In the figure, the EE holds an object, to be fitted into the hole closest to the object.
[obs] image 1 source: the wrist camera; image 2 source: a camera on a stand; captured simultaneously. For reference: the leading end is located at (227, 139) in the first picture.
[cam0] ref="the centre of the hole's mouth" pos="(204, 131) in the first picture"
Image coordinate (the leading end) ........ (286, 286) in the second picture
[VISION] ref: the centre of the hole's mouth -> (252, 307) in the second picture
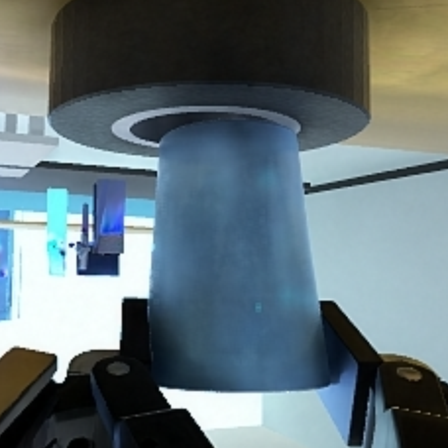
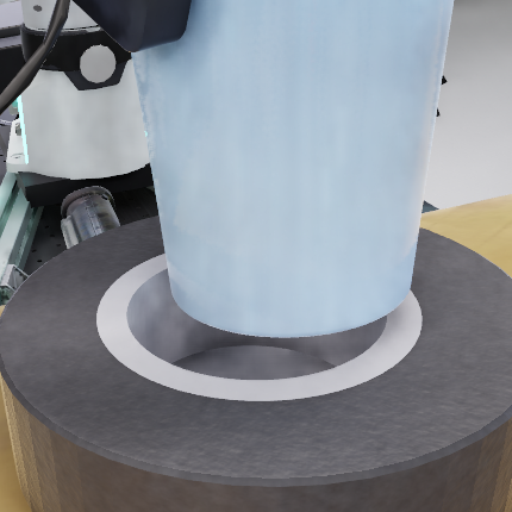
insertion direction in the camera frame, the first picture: [0.02, -1.00, 0.08]
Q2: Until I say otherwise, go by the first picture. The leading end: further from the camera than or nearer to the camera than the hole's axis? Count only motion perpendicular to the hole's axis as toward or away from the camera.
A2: further
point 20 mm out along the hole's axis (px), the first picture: (203, 202)
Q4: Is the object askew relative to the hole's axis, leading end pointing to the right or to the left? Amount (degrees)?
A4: left, 2 degrees
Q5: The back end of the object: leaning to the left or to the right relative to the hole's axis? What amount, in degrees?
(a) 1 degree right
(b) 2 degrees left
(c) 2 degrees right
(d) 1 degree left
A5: c
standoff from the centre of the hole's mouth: 1.9 mm
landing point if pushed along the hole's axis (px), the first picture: (227, 132)
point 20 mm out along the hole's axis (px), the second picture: (253, 194)
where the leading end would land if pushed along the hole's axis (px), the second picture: (286, 296)
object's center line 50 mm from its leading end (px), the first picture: (231, 320)
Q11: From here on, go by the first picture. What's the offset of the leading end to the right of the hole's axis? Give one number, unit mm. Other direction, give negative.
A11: 6.3
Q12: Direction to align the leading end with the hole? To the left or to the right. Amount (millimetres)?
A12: left, 6.3 mm
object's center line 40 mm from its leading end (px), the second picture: (283, 36)
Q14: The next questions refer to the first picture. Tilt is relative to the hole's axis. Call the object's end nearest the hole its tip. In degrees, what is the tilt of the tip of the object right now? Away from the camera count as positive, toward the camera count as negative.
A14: +4°
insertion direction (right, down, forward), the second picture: [0.11, 0.84, 0.53]
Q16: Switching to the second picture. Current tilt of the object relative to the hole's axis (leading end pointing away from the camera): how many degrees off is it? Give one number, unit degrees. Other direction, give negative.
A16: -4
